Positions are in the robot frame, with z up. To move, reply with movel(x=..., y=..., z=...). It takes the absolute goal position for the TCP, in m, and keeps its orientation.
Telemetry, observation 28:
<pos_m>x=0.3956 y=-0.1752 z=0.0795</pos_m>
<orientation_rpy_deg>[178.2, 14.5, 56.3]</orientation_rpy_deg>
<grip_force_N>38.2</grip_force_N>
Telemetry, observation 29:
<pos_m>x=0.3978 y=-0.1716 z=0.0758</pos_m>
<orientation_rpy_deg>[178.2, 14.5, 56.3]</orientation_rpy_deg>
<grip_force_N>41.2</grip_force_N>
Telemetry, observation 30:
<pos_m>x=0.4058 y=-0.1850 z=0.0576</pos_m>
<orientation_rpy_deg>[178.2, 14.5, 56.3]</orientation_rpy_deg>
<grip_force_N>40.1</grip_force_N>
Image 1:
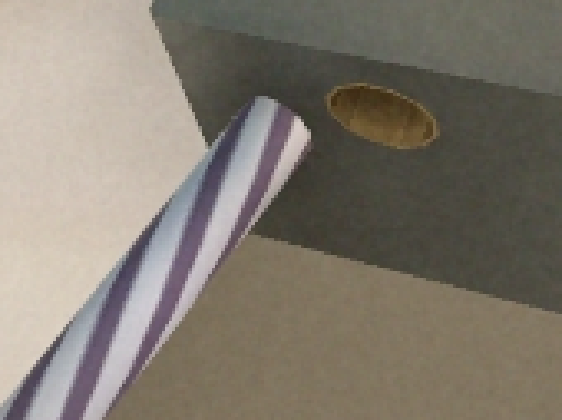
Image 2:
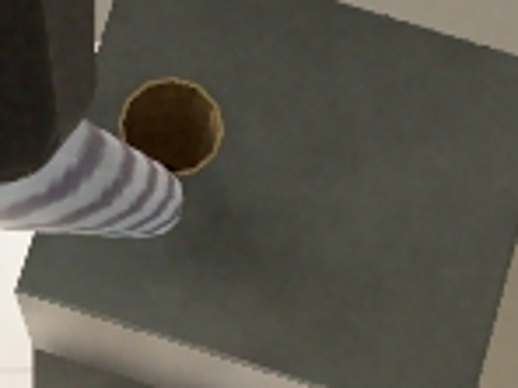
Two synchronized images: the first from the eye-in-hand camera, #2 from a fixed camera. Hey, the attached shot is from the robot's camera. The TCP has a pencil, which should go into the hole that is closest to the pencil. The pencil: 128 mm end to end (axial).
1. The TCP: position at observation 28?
x=0.3956 y=-0.1752 z=0.0795

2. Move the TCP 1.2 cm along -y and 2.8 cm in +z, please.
movel(x=0.4058, y=-0.1970, z=0.0856)
